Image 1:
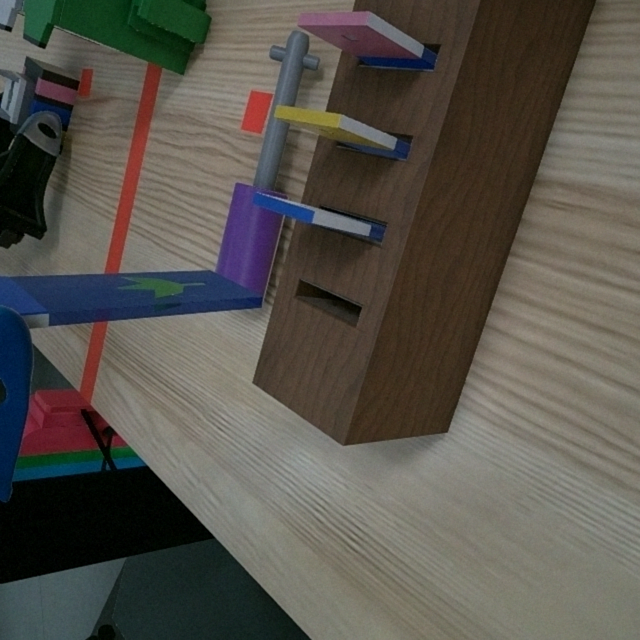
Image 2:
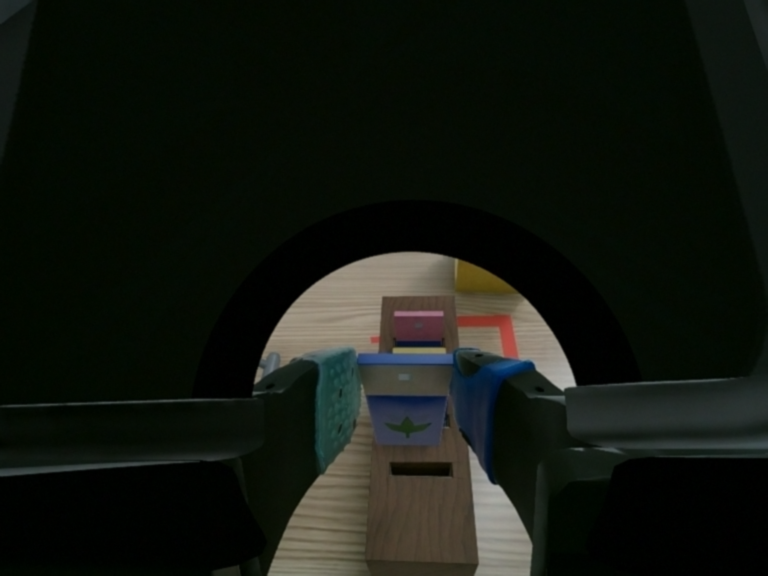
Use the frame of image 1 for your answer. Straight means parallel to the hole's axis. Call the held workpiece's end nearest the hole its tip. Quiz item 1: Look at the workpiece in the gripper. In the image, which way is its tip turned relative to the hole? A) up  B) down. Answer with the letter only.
A

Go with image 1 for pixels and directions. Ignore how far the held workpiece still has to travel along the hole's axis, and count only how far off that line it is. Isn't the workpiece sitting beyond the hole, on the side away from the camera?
Yes

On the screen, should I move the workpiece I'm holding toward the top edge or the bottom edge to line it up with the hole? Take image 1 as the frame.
bottom
